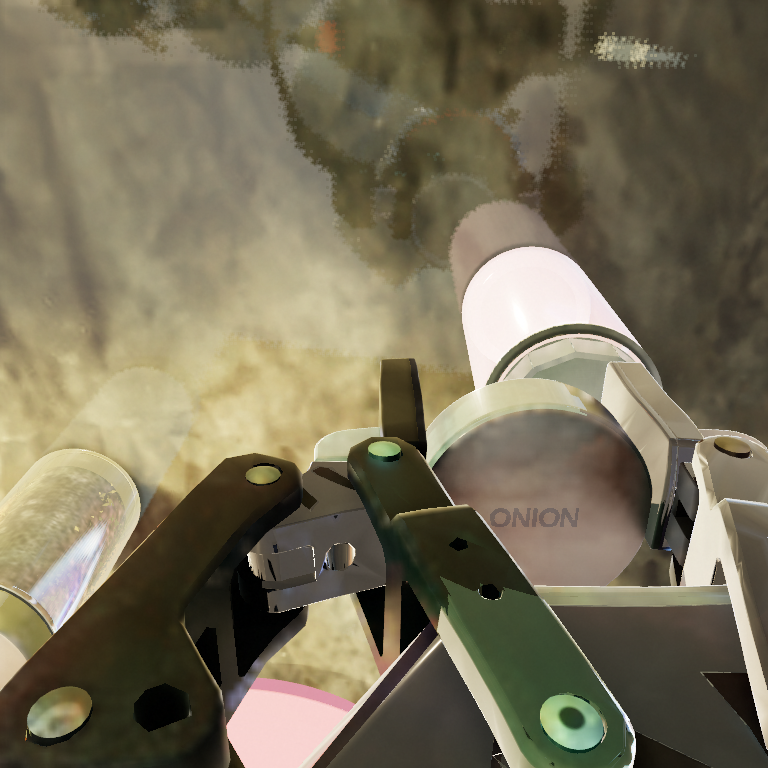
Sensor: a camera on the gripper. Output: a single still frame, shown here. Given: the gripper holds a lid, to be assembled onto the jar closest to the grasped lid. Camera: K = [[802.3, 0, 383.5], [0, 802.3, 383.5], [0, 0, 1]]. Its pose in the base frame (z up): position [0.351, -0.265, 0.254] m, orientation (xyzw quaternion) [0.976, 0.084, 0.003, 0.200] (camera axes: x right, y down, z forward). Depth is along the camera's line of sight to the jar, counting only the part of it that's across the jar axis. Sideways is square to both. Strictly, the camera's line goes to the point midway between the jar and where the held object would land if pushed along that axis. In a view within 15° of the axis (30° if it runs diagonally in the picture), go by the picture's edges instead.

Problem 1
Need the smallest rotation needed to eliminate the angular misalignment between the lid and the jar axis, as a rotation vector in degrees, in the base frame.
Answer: [1, -3, 0]

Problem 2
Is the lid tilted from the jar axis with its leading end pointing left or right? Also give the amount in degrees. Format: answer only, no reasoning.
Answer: Left, 4°

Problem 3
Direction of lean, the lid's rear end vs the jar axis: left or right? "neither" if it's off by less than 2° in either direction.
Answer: Right

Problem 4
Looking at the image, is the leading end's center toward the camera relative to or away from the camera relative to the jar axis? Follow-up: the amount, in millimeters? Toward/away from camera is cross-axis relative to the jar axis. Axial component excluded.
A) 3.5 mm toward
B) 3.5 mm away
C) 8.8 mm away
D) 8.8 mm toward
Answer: D

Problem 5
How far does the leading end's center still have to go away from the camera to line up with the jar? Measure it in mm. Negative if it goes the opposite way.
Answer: +8.8

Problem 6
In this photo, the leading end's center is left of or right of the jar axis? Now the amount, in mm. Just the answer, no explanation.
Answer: Left, 15.4 mm

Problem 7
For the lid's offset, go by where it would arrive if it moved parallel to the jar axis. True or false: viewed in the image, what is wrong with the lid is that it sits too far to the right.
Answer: False

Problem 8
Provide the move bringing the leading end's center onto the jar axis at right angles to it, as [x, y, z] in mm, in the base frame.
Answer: [17.7, 0.4, 0.0]

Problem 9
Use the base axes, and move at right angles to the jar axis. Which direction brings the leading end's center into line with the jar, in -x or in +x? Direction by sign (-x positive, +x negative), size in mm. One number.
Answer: -17.7

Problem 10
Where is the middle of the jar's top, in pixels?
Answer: (580, 428)

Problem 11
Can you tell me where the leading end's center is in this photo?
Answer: (519, 481)

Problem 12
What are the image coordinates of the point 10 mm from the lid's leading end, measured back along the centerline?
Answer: (530, 508)

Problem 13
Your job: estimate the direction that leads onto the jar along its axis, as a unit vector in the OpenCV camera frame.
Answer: [0.03, -0.39, 0.92]

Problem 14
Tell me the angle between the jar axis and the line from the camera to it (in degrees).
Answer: 29°

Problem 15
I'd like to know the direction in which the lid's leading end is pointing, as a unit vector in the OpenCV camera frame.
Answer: [-0.04, -0.38, 0.93]

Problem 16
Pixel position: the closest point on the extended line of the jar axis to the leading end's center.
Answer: (609, 494)

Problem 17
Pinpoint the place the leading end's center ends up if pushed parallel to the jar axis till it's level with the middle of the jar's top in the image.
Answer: (503, 417)
